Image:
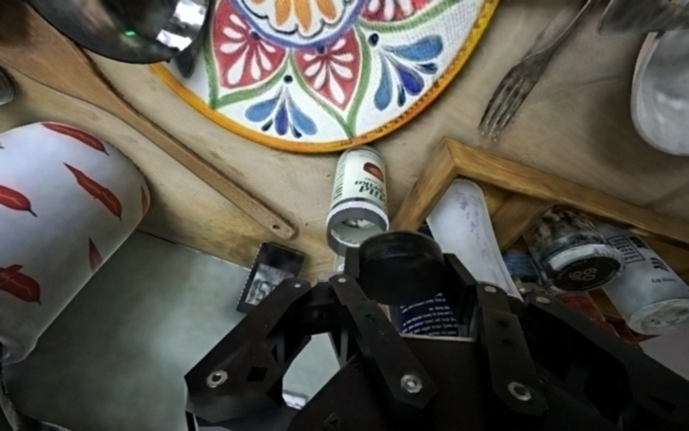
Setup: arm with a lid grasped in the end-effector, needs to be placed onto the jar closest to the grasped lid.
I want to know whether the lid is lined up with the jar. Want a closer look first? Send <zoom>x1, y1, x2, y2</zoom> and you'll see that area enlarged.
<zoom>280, 90, 550, 360</zoom>
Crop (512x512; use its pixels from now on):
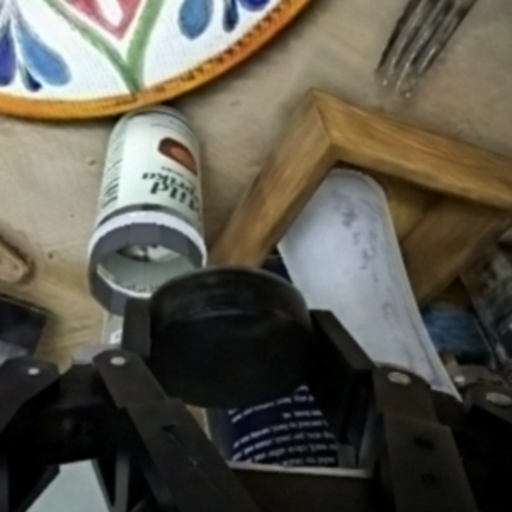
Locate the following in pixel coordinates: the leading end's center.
(223, 322)
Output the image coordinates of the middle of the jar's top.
(145, 284)
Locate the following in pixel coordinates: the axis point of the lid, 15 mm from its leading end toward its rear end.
(227, 362)
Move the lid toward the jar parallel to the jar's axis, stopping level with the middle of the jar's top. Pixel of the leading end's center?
(216, 249)
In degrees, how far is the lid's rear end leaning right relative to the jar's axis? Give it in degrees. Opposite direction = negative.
1
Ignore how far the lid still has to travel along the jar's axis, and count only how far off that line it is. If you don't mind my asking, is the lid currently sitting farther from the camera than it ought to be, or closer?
closer
